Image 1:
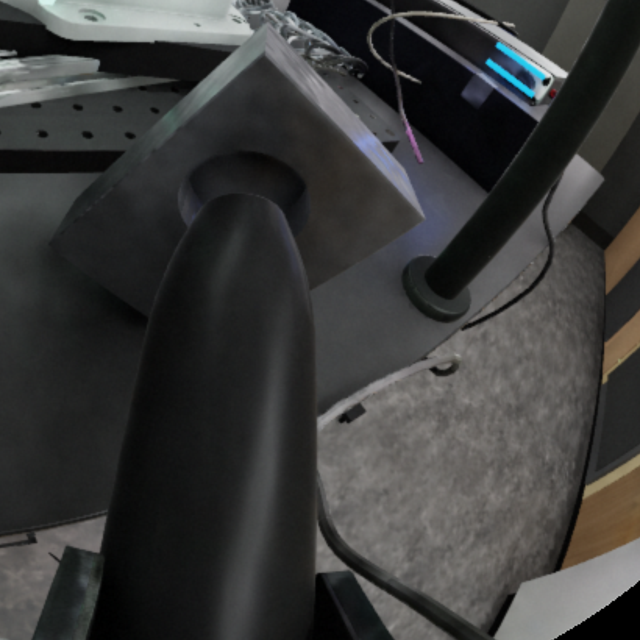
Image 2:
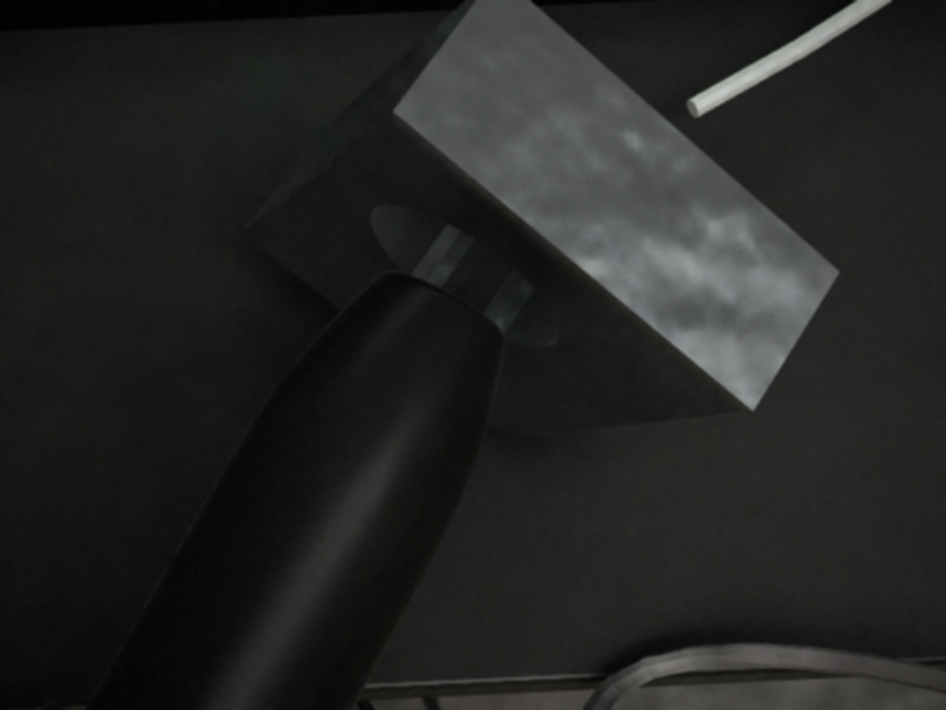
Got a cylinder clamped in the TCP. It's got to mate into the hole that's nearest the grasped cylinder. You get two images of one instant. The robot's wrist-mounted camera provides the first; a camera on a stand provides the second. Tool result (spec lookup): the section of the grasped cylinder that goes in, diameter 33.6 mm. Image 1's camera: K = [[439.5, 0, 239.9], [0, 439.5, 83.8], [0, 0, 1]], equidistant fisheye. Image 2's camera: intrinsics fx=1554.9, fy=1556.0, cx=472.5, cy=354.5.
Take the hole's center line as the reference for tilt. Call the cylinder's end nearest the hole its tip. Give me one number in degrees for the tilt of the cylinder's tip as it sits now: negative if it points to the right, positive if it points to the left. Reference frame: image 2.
+5.7°
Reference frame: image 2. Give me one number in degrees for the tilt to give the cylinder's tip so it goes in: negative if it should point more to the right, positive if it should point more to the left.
-5.7°
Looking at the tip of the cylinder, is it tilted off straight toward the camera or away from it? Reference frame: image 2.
Toward
